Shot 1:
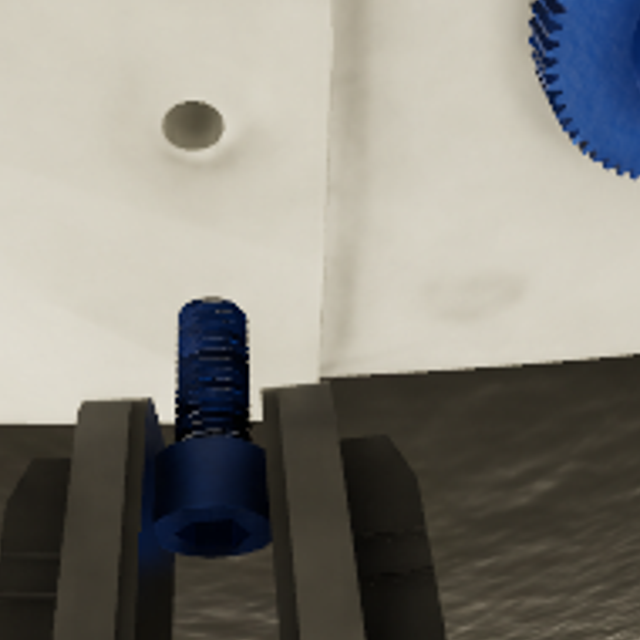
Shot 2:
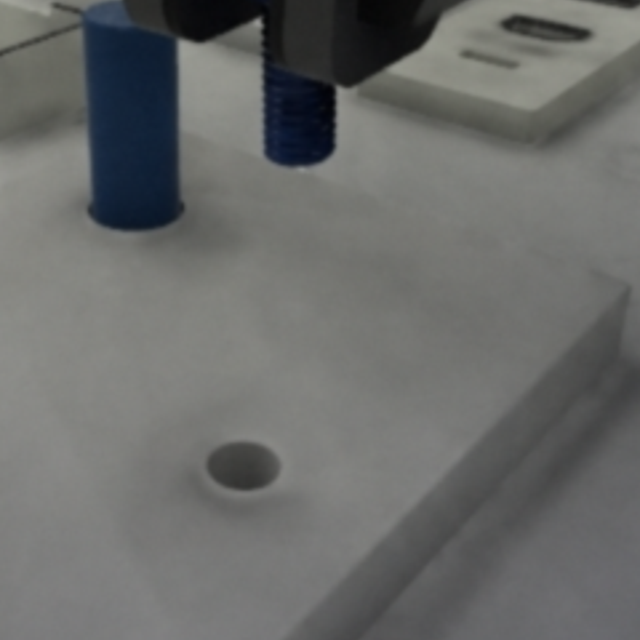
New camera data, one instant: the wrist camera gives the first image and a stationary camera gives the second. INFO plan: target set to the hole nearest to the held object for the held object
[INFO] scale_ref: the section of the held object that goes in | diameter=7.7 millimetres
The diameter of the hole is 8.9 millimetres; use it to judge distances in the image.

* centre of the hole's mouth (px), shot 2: (244, 464)
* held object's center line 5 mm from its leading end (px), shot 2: (299, 110)
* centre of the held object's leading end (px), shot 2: (299, 151)
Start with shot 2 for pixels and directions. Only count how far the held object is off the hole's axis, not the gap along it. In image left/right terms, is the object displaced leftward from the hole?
No
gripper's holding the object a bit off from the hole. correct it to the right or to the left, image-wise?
to the left
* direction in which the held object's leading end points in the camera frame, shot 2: [0.04, 0.85, 0.53]
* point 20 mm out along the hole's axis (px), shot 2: (246, 330)
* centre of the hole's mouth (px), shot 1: (193, 127)
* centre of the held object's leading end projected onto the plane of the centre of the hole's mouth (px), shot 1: (212, 100)
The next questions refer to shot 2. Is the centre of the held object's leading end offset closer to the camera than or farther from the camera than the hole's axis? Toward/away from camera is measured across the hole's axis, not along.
farther
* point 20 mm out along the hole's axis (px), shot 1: (190, 217)
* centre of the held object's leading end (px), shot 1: (212, 317)
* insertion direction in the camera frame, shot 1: [0.01, -0.63, 0.78]
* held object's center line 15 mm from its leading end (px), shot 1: (213, 433)
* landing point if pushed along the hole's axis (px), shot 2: (287, 455)
